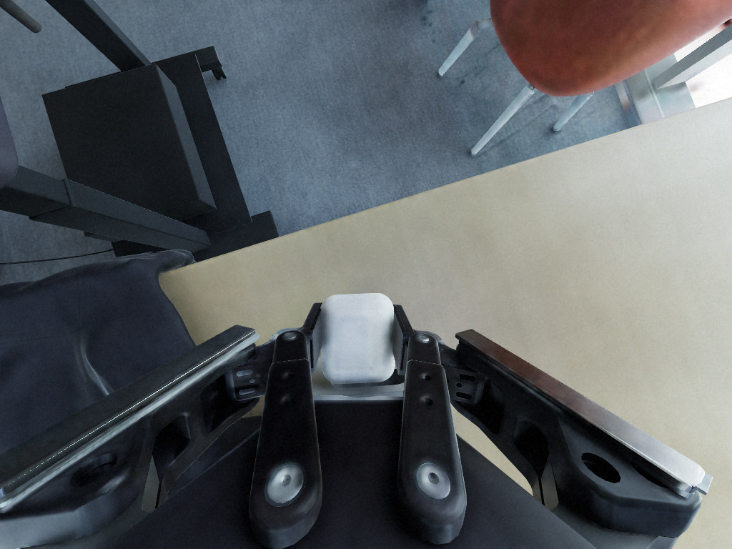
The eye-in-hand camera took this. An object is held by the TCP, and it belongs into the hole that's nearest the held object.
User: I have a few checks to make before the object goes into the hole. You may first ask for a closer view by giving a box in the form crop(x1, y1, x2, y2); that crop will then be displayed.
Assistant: crop(290, 260, 460, 430)
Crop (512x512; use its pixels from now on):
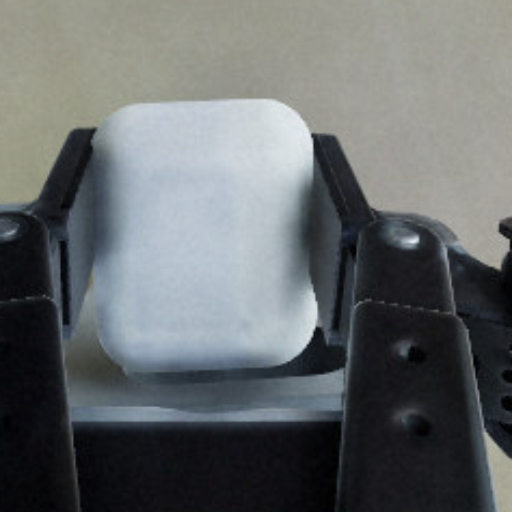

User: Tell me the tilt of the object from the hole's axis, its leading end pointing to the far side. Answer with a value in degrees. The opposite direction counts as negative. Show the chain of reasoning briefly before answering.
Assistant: If it were straight, the object would be seen about 69° from end-on
It's seen about 60° from end-on
Its rear end leans 69 - 60 = 9° to the near side, so its leading end points to the far side
Answer: 9

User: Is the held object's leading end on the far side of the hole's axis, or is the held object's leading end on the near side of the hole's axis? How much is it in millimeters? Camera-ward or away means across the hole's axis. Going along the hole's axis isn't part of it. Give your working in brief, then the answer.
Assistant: Leading end at (207, 359), hole at (240, 352)
Gap along the axis ≈ 1.1 mm
Pushed straight in, it lands at (208, 365)
Its miss has a component of 10.8 px to the near side
Scale that way ≈ 1.96 px/mm
Offset = 10.8 / 1.96 = 5.5 mm
Answer: near side, 5.5 mm

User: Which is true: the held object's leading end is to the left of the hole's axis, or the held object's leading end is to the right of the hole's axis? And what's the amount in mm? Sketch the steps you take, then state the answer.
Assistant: Leading end at (207, 359), hole at (240, 352)
Gap along the axis ≈ 1.1 mm
Pushed straight in, it lands at (208, 365)
Its miss has a component of 33.0 px left
Scale that way ≈ 5.03 px/mm
Offset = 33.0 / 5.03 = 6.6 mm
Answer: left, 6.6 mm

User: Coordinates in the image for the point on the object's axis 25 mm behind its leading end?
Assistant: (203, 236)

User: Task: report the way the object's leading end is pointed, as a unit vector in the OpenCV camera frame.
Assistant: [0.03, 1.00, 0.09]

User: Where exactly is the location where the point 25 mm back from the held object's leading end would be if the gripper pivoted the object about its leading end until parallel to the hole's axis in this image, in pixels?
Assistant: (201, 230)

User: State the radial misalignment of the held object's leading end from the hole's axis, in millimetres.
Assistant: 8.6 mm
